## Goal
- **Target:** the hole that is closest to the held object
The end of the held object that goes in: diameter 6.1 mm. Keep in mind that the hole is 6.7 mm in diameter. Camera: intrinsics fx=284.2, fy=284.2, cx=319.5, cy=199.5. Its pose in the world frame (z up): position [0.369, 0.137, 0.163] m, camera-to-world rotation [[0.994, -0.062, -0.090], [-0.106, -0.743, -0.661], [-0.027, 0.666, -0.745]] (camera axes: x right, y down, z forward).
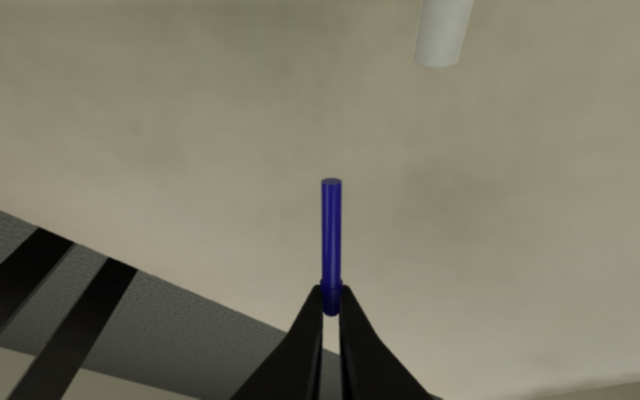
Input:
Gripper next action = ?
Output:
Swing the held object's rear end 2.1° left and 17.9° to the far side, pivoting on its leading end. Shift the held object 20.7 mm right and 4.0 mm to the near side. Then push it straight in.

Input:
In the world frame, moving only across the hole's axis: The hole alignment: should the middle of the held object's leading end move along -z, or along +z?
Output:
+z

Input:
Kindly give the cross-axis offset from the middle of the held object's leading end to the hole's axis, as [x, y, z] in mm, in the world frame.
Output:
[19.8, -1.3, 7.1]

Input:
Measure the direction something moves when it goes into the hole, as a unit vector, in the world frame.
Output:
[0.07, 1.00, -0.01]

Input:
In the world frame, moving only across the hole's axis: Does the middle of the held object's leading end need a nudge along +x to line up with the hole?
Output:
Yes

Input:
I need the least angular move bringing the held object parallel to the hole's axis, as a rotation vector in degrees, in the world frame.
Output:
[18, -1, 1]
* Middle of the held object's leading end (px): [331, 181]
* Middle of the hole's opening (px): [434, 60]
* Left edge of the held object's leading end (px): [321, 180]
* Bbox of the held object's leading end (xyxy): [321, 177, 341, 184]
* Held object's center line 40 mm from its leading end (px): [331, 290]
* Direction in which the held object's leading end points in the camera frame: [-0.02, -0.92, -0.40]
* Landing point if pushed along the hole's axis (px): [329, 53]
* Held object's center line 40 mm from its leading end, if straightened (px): [332, 264]
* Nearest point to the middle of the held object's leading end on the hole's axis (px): [405, 196]
